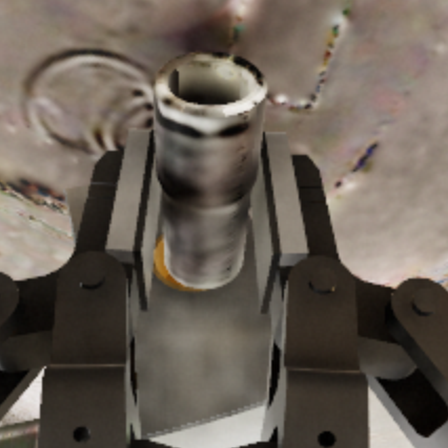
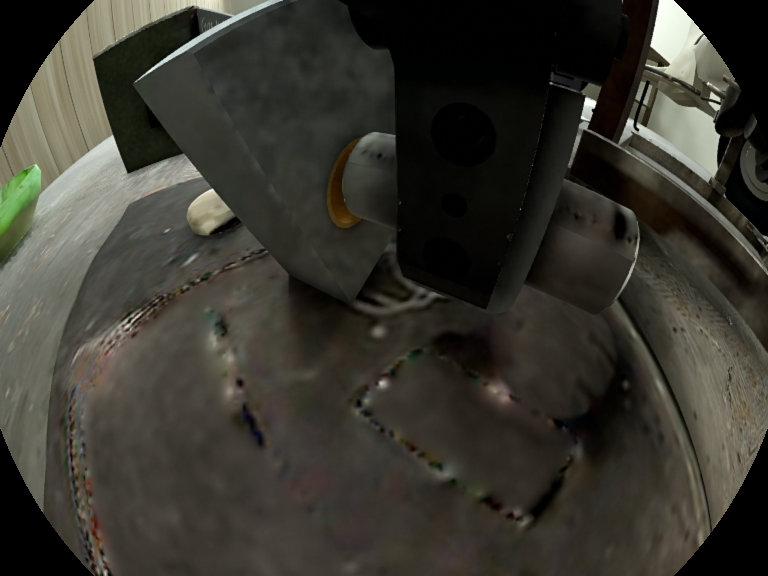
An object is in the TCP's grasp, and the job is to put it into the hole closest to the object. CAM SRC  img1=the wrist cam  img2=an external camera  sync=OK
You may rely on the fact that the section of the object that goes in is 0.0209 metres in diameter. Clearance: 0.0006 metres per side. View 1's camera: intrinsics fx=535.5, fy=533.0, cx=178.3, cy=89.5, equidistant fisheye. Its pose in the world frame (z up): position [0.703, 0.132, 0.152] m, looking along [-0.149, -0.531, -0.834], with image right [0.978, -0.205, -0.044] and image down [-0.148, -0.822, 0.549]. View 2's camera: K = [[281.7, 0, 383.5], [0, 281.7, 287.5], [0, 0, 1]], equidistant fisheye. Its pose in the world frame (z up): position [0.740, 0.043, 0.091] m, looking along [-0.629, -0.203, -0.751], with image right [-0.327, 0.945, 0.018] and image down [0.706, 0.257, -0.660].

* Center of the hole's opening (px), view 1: (193, 256)
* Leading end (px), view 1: (203, 260)
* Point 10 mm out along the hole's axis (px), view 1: (193, 233)
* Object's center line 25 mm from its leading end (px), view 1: (206, 196)
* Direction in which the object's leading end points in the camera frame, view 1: [0.01, 0.82, 0.57]
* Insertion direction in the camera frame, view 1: [0.02, 0.84, 0.55]
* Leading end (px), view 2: (365, 174)
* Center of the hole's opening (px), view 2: (357, 183)
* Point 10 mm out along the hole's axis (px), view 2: (390, 192)
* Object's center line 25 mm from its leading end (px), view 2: (467, 202)
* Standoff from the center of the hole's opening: 4.6 mm
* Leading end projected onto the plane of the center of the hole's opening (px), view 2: (350, 170)
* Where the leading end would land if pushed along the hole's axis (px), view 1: (203, 270)
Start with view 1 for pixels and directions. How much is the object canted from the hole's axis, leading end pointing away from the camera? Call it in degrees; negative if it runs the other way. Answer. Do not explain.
1
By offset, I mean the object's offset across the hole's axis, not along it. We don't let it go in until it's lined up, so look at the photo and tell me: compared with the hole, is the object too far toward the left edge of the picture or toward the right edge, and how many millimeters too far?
Toward the right edge, 2.7 mm
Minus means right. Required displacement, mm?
2.7 mm
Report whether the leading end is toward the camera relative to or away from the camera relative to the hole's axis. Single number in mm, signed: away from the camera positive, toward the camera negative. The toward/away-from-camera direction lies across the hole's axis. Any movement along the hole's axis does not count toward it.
-5.1
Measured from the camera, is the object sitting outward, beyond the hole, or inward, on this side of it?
Inward
